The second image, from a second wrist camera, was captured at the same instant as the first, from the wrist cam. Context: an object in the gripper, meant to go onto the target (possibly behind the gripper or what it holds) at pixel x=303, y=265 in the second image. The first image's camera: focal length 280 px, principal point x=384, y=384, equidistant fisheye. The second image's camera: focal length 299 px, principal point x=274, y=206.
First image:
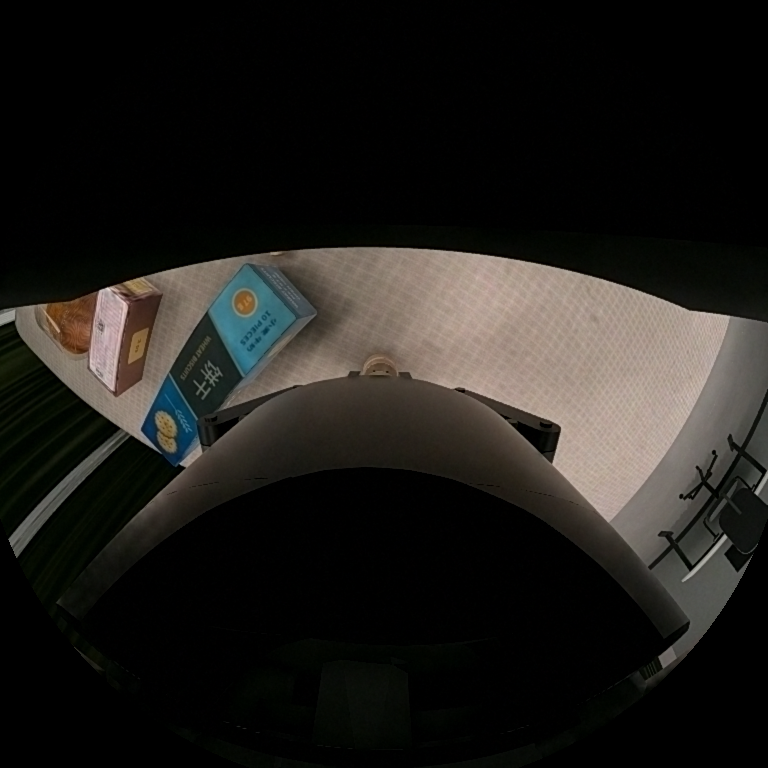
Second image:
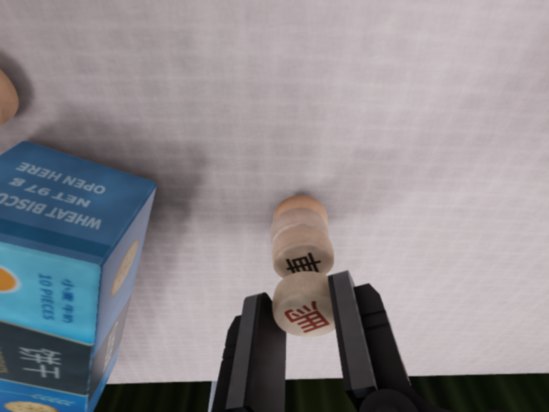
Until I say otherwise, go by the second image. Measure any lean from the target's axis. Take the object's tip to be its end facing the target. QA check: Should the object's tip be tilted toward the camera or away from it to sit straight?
The tip should be tilted 8° toward the camera.
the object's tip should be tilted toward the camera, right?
yes
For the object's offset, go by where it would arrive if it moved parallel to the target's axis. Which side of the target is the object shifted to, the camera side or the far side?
The far side, 2.6 mm.
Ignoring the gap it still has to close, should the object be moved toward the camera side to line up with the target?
Yes
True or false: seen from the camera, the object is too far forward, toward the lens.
False
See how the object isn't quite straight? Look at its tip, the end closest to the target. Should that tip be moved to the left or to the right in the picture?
Left
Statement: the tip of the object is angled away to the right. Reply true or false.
true
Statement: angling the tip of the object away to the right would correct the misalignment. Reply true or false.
false
